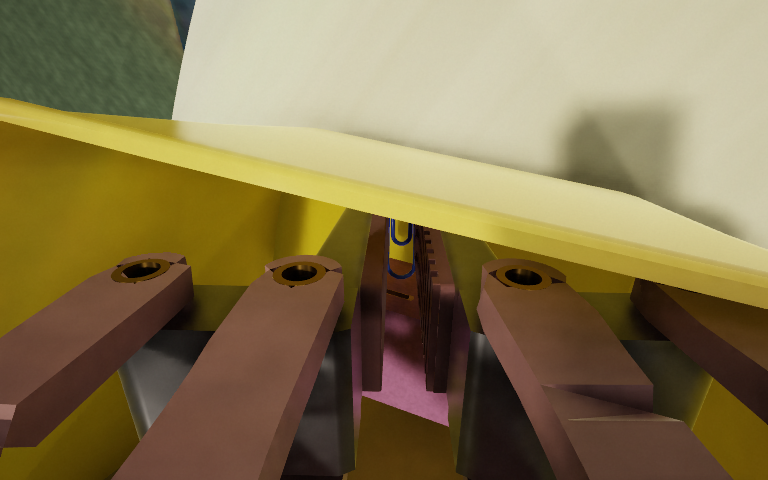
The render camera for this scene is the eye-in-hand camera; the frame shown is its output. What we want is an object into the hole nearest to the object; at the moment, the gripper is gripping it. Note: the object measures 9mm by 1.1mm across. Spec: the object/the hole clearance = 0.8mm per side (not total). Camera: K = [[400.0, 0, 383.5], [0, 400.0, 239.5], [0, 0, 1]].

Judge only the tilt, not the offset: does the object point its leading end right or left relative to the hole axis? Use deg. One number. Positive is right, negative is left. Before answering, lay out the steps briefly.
Leading end at (400, 279)
10 mm back along its center line: (401, 243)
If it were straight, that would be at (407, 245)
The difference has a component of 6.5 px left
At about 3.62 px/mm, that's 6.5 / 3.62 = 1.8 mm
Its rear end leans asin(1.8 / 10) = 10° that way, so its leading end points right
=> 10
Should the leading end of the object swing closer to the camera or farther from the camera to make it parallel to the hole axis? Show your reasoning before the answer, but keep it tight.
Leading end at (400, 279)
10 mm back along its center line: (401, 243)
If it were straight, that would be at (407, 245)
The difference has a component of 2.0 px farther from the camera
At about 1.07 px/mm, that's 2.0 / 1.07 = 1.9 mm
Its rear end leans asin(1.9 / 10) = 11° that way, so its leading end points closer to the camera
=> farther
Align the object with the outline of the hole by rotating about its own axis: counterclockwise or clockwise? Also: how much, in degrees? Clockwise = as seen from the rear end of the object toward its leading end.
clockwise, 11°
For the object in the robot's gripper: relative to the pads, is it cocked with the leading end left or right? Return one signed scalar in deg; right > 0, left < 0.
0
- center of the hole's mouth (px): (391, 292)
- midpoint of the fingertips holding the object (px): (401, 219)
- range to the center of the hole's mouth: 11.5 cm
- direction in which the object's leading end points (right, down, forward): [-0.01, 0.99, 0.10]
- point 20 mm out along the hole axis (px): (404, 225)
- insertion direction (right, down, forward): [-0.17, 0.94, 0.29]
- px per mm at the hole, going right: 3.5
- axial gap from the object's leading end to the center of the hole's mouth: 4.6 mm
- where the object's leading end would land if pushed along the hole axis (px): (397, 294)
